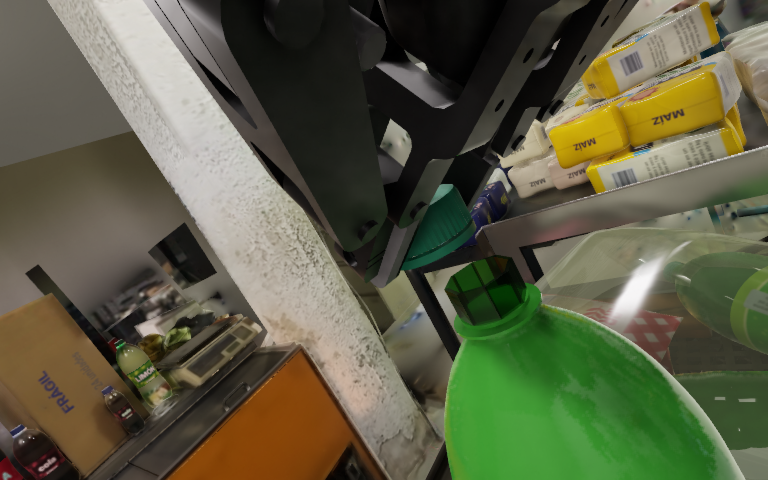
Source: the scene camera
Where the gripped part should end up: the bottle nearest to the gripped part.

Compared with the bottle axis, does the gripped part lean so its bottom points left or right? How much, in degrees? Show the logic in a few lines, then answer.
Bottom at [433, 245]
10 mm back along its center line: [420, 220]
If it were straight, that would be at [420, 220]
The difference has a component of 0.3 px right
At about 2.98 px/mm, that's 0.3 / 2.98 = 0.1 mm
Its rear end leans asin(0.1 / 10) = 1° that way, so its bottom points left
Final answer: left, 1°
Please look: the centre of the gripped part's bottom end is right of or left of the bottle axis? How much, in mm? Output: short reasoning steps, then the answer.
Bottom at [433, 245], bottle at [477, 273]
Gap along the axis ≈ 17.3 mm
Pushed straight on, it lands at [456, 287]
Its miss has a component of 25.3 px left
Scale that way ≈ 2.86 px/mm
Offset = 25.3 / 2.86 = 8.8 mm
Final answer: left, 8.8 mm
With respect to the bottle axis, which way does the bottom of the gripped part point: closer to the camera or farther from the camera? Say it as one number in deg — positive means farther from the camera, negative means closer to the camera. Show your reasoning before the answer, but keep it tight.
Bottom at [433, 245]
10 mm back along its center line: [420, 220]
If it were straight, that would be at [420, 220]
The difference has a component of 0.1 px closer to the camera
At about 0.57 px/mm, that's 0.1 / 0.57 = 0.2 mm
Its rear end leans asin(0.2 / 10) = 1° that way, so its bottom points farther from the camera
Final answer: +1
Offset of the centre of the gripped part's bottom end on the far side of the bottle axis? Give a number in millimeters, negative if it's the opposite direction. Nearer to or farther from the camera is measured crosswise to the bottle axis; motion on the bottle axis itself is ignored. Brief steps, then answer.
Bottom at [433, 245], bottle at [477, 273]
Gap along the axis ≈ 17.3 mm
Pushed straight on, it lands at [456, 287]
Its miss has a component of 3.0 px closer to the camera
Scale that way ≈ 1.08 px/mm
Offset = 3.0 / 1.08 = 2.8 mm
Final answer: -2.8
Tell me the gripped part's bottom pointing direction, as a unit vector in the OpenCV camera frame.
[0.47, 0.85, 0.21]
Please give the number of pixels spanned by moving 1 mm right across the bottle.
2.9
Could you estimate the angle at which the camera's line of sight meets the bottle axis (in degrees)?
68°
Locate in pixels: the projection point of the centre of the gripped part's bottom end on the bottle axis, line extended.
[455, 231]
